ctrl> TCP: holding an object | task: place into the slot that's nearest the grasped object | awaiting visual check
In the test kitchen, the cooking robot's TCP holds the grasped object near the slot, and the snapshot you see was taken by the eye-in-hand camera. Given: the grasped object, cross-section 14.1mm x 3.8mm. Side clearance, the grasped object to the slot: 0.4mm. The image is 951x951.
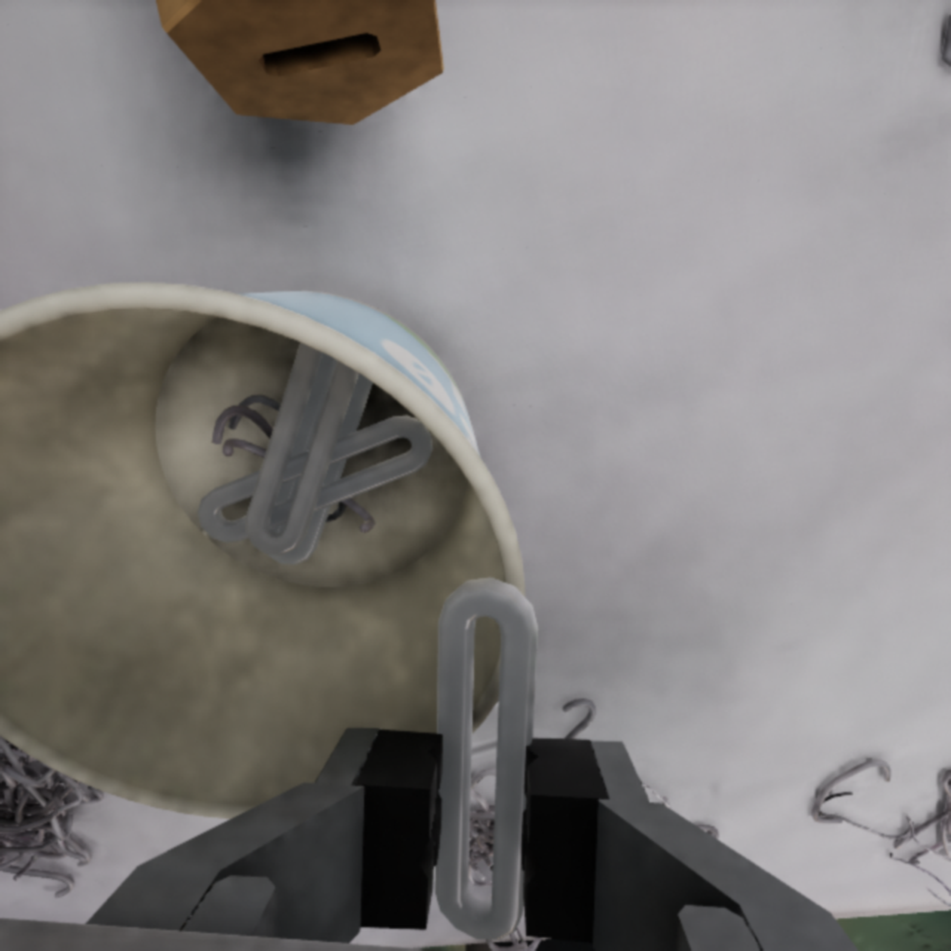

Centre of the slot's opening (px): (320, 55)
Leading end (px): (489, 580)
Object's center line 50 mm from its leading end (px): (480, 879)
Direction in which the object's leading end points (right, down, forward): [0.02, -0.98, -0.19]
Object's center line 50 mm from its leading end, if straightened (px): (545, 895)
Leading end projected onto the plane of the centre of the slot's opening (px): (392, 41)

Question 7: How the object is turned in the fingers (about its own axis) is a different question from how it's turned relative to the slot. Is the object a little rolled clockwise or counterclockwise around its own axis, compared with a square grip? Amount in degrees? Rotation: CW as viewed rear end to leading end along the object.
Counterclockwise, 11°

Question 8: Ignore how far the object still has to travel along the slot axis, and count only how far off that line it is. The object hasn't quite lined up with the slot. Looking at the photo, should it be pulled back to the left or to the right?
It should be pulled back to the left.

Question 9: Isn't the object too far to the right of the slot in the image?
Yes

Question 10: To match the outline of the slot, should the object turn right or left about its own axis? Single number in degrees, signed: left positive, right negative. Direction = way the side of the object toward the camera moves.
-13

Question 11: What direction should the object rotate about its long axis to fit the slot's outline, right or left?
Right

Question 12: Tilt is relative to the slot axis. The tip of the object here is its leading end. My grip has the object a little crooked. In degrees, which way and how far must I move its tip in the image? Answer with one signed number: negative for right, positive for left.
11°

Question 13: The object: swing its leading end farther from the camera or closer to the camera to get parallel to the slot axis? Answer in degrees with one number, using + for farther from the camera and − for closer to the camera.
5
